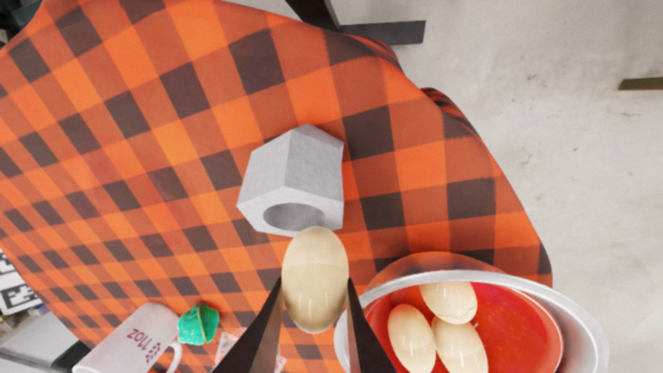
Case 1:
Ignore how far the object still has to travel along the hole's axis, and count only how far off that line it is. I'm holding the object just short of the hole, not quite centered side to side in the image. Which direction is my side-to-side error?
Rightward.

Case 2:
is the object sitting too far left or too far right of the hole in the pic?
too far right

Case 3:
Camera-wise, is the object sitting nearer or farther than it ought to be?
farther
